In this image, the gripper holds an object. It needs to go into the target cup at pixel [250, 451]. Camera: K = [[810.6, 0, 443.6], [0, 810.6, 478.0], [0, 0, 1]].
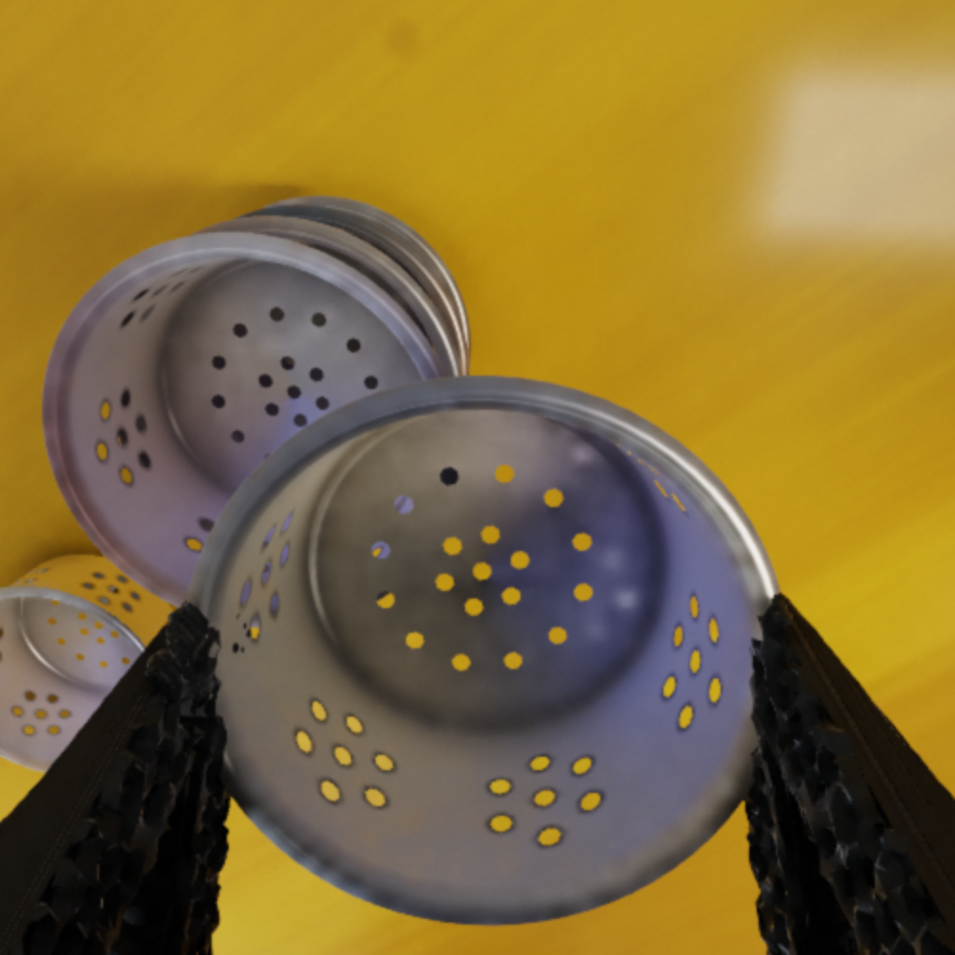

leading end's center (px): x=482, y=570
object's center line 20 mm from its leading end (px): x=480, y=622
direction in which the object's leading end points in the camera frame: [0.05, -0.26, 0.96]
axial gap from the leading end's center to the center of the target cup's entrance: 14 mm
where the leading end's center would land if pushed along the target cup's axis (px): x=482, y=531

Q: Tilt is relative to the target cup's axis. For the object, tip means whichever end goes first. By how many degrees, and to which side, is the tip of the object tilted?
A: 2.7° to the right

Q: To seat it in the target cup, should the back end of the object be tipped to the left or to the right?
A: right

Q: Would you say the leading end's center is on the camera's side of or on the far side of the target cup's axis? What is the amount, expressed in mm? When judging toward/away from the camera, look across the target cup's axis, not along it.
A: 1 mm to the far side

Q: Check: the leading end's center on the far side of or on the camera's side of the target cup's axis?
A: far side

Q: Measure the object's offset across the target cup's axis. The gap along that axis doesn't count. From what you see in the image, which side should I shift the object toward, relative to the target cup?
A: The left

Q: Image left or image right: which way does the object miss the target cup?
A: Image right

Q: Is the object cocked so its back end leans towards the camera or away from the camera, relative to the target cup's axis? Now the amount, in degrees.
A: 7.7° towards

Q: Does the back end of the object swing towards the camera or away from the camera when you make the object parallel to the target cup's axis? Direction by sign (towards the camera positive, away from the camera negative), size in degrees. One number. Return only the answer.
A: -7.7
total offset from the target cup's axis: 44 mm
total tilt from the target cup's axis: 8.2°
